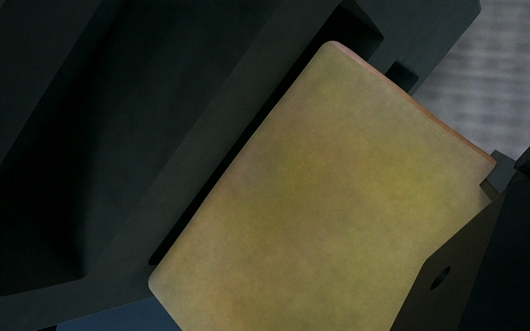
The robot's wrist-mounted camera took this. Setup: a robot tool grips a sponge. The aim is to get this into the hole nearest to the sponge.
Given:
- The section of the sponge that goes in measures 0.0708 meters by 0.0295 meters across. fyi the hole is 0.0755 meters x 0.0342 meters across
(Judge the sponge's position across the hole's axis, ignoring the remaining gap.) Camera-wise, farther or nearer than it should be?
Nearer

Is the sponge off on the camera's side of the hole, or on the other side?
the camera's side

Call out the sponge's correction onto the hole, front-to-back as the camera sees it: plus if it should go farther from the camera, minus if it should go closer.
+1.8 mm

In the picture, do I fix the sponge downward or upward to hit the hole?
Fix it upward in the picture.
